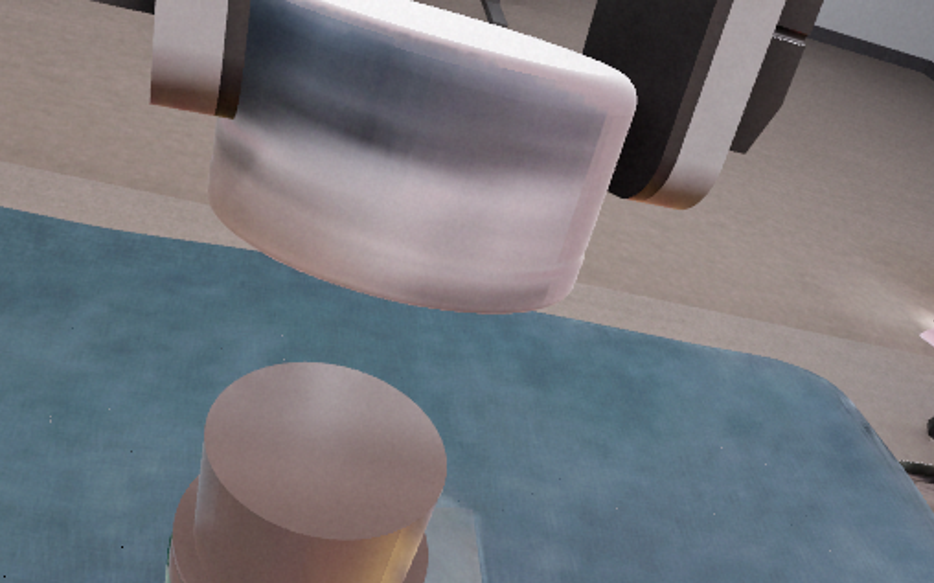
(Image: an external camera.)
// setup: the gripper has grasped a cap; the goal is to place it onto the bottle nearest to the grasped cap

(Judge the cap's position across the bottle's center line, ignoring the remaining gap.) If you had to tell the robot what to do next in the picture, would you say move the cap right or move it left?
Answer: I'd say move it left.

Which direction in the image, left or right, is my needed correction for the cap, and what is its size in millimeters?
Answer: Left, 0.8 mm

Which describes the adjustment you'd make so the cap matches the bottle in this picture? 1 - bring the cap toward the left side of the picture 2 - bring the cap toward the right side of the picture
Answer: 1

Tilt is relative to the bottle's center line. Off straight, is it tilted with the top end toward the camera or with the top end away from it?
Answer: Top away

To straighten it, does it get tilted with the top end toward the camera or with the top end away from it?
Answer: Top toward

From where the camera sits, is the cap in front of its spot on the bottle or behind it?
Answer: behind
